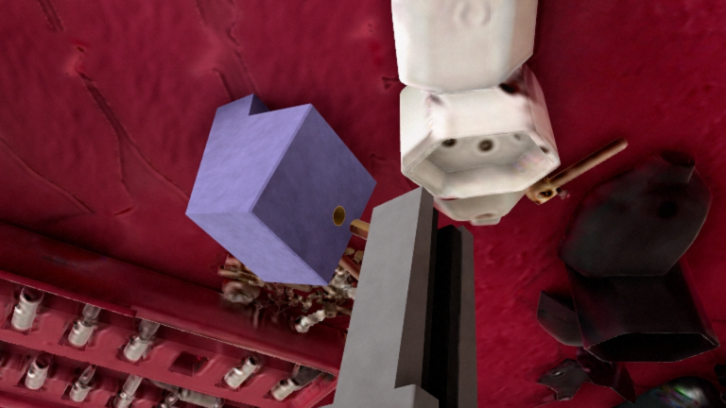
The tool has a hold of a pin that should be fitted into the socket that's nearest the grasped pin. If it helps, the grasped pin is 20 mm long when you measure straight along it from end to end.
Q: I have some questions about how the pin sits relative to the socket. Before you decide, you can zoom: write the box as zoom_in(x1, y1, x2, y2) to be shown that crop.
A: zoom_in(300, 170, 400, 270)
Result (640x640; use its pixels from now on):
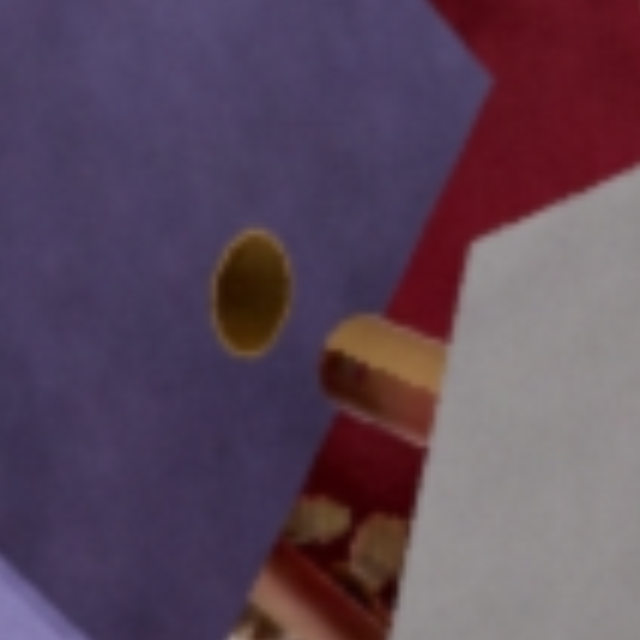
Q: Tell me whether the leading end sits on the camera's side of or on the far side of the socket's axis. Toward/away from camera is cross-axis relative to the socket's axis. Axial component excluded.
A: Camera's side
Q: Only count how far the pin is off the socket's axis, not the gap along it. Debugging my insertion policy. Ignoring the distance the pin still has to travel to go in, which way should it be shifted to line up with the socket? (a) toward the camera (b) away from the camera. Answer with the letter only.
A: b
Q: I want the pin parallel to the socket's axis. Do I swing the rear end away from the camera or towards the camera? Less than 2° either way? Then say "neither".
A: Away
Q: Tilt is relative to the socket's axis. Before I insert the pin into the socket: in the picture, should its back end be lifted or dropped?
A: Lifted
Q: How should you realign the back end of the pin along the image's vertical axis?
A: Tilt it up
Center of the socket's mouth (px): [252, 293]
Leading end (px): [344, 355]
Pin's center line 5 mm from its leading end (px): [418, 390]
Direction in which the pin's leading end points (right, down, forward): [-0.57, -0.24, 0.79]
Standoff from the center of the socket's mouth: 6.9 mm
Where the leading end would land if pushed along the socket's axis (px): [213, 357]
